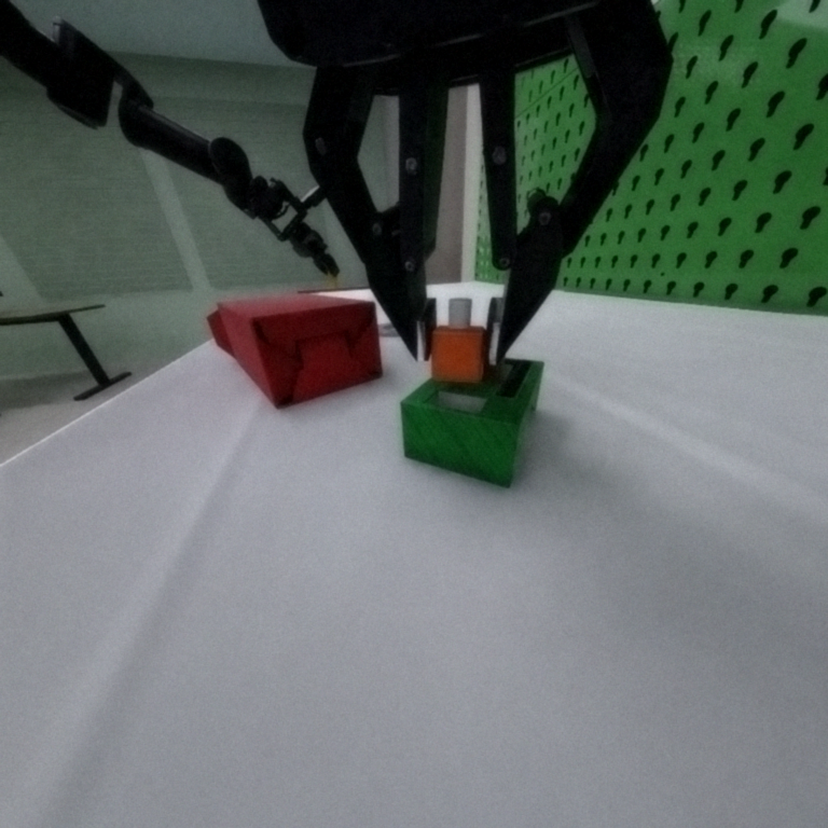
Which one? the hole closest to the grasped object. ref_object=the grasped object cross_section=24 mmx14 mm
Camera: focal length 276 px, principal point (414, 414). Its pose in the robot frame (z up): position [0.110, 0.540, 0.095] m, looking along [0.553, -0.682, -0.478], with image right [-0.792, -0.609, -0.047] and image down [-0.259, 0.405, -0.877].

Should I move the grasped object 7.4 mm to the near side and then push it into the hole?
Not yet. Roll the grasped object 13.5° clockwise, as seen from its top. Then make that move, and guide it straight in.
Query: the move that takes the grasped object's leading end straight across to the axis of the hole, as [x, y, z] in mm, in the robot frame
[-3.7, 6.4, 0.0]
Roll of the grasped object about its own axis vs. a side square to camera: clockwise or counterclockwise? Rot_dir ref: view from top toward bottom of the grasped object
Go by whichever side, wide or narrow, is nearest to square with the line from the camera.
Clockwise
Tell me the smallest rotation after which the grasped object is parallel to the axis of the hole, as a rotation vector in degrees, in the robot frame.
[-1, 0, 0]
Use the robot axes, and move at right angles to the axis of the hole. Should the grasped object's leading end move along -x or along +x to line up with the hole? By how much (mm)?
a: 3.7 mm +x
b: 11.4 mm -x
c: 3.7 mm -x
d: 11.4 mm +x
c
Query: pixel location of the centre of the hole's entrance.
(456, 400)
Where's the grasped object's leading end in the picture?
(456, 377)
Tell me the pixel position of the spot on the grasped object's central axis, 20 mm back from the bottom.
(458, 336)
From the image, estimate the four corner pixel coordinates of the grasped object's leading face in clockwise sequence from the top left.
(436, 371), (481, 374), (479, 384), (431, 380)
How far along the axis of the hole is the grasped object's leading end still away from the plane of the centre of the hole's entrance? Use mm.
8.8 mm
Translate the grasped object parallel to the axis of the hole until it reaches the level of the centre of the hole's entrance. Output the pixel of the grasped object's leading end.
(456, 393)
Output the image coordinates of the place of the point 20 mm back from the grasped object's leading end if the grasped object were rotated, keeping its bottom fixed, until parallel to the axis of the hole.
(458, 336)
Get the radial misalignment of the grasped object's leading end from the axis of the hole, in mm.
7.4
